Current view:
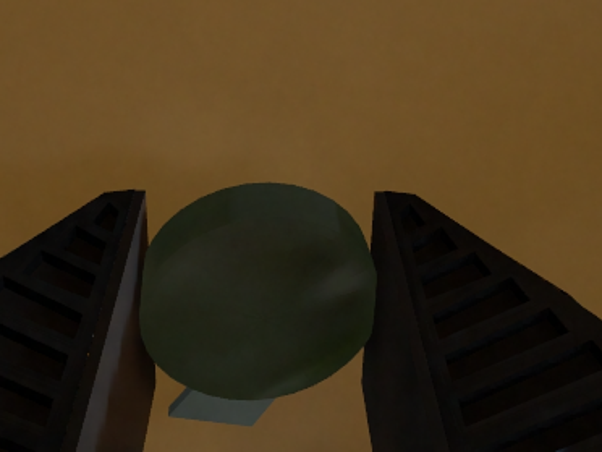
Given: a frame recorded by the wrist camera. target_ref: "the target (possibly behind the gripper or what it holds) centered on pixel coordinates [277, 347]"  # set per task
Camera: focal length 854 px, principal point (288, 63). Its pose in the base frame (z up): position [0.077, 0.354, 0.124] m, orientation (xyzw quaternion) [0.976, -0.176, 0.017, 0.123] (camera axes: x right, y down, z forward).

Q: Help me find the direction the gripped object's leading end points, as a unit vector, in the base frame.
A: [0.03, 0.26, -0.96]
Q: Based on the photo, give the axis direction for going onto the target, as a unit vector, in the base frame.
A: [0.00, 0.00, -1.00]
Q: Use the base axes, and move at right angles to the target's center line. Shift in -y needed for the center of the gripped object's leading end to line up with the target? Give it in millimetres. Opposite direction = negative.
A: +14.5
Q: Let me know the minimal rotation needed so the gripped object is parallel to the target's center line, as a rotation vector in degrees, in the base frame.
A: [-15, 1, 0]
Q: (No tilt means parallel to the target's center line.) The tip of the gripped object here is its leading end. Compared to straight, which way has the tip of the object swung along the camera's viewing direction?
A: Toward the camera
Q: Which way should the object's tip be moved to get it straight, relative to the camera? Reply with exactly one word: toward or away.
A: away
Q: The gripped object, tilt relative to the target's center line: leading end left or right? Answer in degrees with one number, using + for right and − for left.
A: -2
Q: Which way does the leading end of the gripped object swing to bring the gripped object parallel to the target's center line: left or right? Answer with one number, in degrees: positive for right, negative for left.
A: +2
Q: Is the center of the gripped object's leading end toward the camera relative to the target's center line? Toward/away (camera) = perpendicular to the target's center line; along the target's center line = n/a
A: Yes
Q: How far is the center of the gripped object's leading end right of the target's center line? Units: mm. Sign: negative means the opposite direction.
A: -1.6
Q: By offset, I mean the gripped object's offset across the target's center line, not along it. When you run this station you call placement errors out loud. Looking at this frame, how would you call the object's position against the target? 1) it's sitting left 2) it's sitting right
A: 1
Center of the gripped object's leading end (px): (256, 273)
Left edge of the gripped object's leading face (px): (141, 290)
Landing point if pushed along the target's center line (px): (253, 243)
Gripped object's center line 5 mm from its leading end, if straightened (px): (258, 296)
